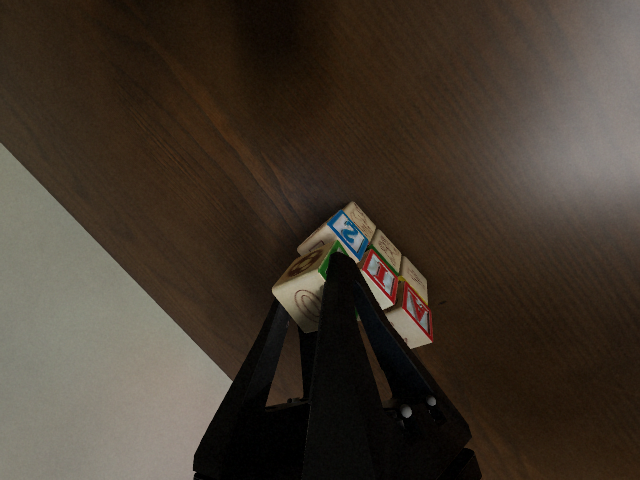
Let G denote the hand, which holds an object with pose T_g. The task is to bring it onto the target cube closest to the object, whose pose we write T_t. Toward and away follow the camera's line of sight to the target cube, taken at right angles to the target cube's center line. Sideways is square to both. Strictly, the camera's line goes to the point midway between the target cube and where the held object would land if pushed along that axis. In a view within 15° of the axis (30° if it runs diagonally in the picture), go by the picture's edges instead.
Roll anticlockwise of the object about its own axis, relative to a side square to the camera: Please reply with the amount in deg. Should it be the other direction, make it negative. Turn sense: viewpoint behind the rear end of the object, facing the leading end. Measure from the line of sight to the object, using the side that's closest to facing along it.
-32.8
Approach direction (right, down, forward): [0.37, -0.41, 0.83]
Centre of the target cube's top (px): (326, 255)
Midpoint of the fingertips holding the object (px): (317, 267)

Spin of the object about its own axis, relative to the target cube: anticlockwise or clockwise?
Clockwise

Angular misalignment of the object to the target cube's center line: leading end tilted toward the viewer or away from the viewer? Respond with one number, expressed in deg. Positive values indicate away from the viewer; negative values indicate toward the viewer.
-1.4
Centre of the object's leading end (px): (330, 269)
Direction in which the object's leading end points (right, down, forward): [0.34, -0.45, 0.83]

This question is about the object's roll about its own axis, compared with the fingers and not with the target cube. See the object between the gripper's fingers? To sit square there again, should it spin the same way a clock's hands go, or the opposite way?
It should spin the opposite way to a clock's hands, by 2.3°.
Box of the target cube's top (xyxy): [295, 223, 360, 283]
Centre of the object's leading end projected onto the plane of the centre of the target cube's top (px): (336, 260)
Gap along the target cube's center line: 10.3 mm
